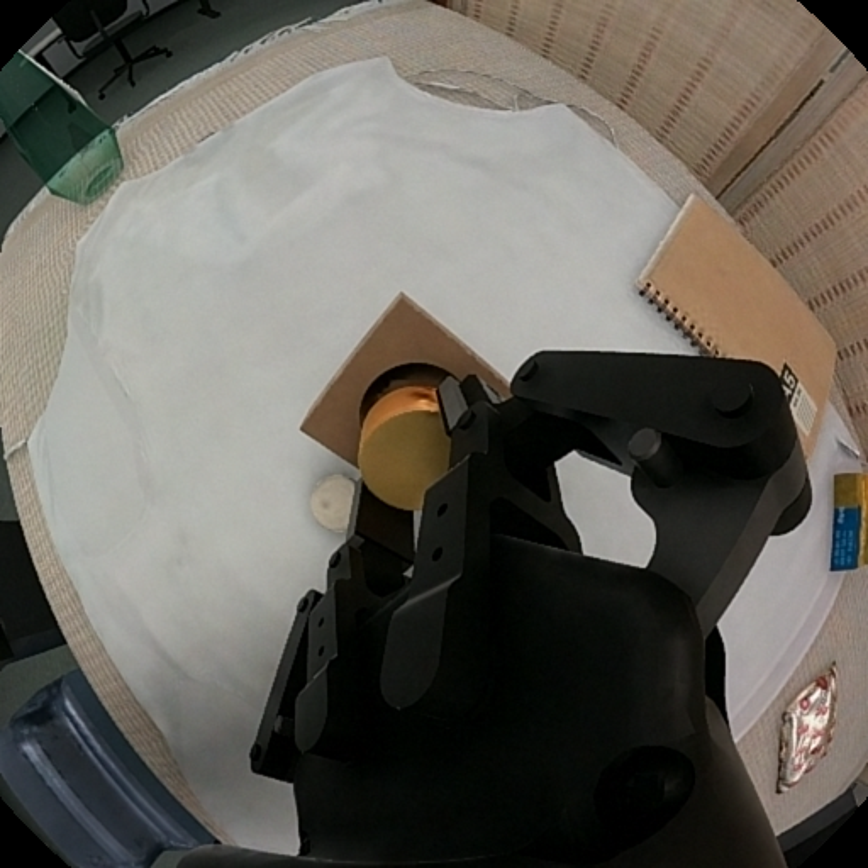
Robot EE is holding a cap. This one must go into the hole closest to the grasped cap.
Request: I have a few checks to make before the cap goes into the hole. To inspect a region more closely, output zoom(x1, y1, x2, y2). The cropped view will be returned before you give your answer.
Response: zoom(300, 290, 530, 520)
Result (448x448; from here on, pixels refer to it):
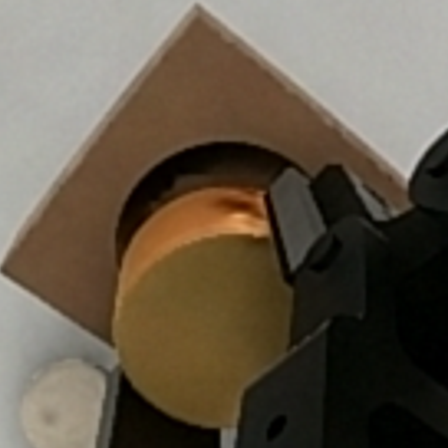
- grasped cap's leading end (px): (227,288)
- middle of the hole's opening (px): (225,248)
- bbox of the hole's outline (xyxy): [115, 142, 334, 343]
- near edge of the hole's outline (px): (213,142)
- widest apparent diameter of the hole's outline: 220 px
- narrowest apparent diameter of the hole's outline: 200 px
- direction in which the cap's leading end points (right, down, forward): [-0.09, -0.44, 0.89]
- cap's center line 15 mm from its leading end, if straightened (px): (231,327)
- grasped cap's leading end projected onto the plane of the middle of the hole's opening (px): (226,283)

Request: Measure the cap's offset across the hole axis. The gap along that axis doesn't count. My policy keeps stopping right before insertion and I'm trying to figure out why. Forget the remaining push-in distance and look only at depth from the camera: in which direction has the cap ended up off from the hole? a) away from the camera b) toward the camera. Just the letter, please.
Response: a

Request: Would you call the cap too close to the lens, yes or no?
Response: No

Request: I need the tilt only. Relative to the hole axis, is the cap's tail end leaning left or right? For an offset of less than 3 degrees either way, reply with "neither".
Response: neither
